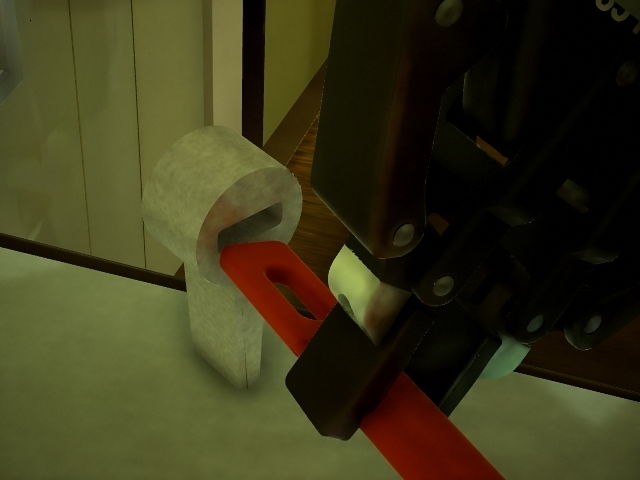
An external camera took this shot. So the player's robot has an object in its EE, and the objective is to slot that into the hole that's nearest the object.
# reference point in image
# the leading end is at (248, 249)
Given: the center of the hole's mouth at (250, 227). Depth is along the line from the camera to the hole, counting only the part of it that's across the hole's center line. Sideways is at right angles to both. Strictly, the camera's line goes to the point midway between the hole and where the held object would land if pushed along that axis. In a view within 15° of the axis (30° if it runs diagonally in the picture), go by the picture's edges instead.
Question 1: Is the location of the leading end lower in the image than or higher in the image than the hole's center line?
Lower
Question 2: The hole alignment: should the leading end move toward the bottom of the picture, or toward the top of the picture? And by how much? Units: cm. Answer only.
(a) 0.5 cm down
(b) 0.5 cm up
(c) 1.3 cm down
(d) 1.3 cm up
b
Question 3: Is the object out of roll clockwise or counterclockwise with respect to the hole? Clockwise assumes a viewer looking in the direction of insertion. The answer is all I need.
Clockwise
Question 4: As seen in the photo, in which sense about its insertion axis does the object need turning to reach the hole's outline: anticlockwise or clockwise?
anticlockwise
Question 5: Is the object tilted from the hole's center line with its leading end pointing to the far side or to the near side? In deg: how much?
Far side, 12.5°
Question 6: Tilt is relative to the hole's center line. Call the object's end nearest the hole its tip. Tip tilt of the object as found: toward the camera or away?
As found, the tip is tilted 12.5° away from the camera.
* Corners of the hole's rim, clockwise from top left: (217, 232), (282, 200), (282, 223), (217, 255)
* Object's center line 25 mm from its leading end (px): (291, 296)
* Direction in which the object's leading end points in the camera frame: [-0.48, -0.48, 0.74]
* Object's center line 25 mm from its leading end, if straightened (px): (308, 297)
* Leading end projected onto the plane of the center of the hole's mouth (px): (242, 244)
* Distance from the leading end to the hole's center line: 0.5 cm
